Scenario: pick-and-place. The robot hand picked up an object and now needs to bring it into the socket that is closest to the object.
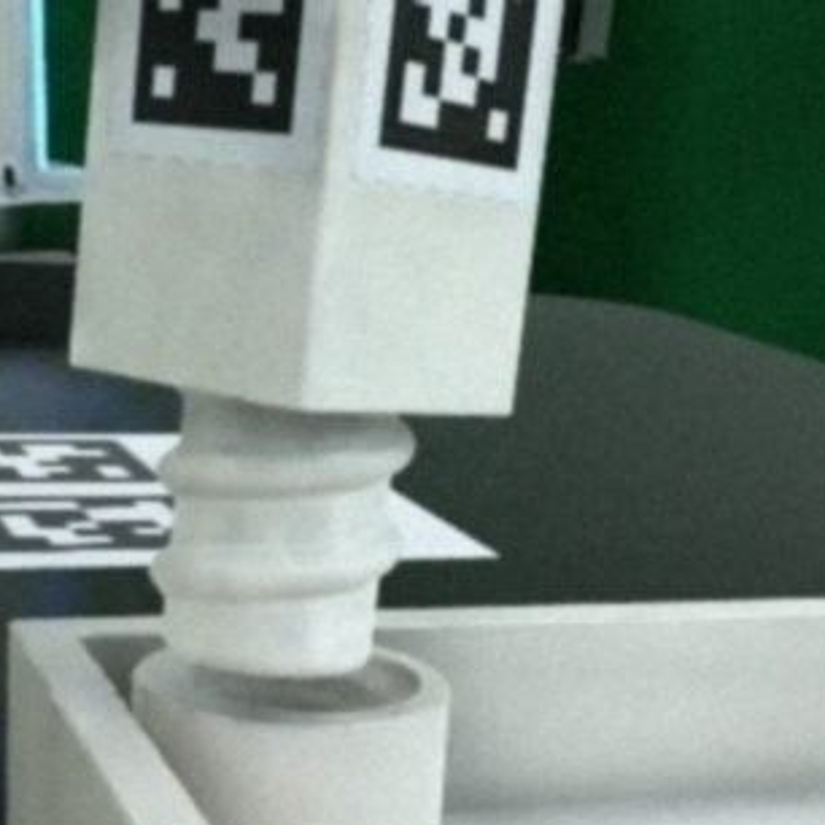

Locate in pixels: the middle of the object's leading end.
(265, 656)
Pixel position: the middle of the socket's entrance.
(304, 677)
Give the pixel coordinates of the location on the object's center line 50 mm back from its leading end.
(319, 126)
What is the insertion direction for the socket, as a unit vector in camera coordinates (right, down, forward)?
[-0.07, 0.95, 0.29]
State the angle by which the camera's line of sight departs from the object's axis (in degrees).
78°
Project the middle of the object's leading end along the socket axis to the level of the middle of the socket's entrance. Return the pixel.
(262, 707)
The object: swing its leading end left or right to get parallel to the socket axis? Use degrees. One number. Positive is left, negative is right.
-3
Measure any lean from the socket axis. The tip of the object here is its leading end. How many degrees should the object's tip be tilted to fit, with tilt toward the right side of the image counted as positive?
3°
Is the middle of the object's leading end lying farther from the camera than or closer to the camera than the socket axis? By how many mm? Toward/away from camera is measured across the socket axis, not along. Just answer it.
Closer, 11 mm
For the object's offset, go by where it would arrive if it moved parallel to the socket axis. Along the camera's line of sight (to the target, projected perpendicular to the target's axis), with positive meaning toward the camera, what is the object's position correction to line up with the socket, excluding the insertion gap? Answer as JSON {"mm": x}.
{"mm": -11}
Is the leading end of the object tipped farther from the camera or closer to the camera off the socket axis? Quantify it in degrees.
Closer, 5°
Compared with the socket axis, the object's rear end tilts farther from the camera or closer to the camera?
Farther
